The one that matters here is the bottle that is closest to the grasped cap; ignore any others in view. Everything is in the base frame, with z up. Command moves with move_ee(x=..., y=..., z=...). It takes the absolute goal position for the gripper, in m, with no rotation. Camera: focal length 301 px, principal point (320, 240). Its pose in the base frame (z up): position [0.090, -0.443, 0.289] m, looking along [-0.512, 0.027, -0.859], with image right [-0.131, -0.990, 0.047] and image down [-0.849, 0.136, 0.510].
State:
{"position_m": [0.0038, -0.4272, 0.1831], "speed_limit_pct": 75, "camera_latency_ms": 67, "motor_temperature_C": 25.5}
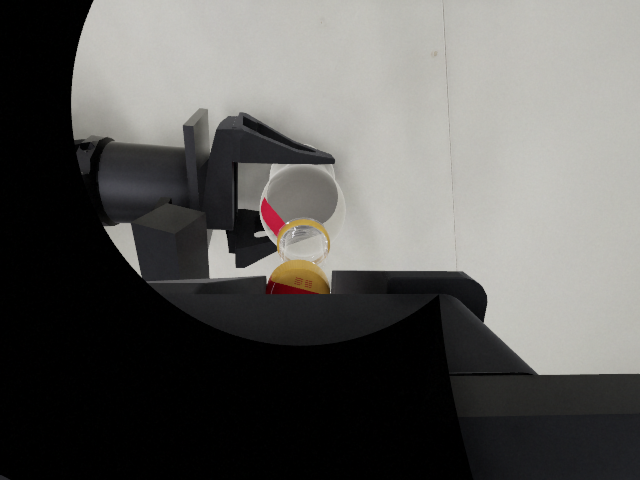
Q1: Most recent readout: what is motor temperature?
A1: 25.5 C
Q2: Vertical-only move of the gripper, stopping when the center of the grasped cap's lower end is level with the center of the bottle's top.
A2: move_ee(x=0.0038, y=-0.4272, z=0.1594)
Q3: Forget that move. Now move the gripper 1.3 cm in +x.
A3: move_ee(x=0.0168, y=-0.4272, z=0.1831)
